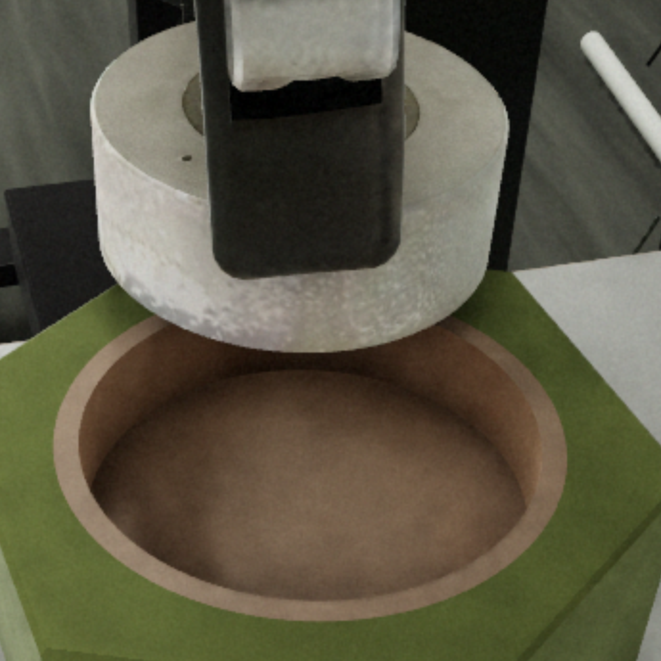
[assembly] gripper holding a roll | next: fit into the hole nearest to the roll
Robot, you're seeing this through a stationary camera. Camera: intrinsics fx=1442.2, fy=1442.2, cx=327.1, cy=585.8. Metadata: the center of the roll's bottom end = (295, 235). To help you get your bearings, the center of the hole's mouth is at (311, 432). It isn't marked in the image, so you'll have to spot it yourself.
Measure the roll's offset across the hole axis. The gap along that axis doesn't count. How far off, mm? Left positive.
3.1 mm
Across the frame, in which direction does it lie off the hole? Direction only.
left
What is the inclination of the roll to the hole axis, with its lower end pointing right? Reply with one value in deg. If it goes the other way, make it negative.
-1.0
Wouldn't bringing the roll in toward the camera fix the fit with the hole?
Yes
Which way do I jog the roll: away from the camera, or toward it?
toward
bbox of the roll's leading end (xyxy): [99, 137, 488, 354]
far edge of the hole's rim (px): (315, 297)
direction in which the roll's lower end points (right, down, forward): [-0.06, 0.69, 0.72]
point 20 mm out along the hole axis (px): (317, 297)
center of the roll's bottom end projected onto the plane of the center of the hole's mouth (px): (294, 256)
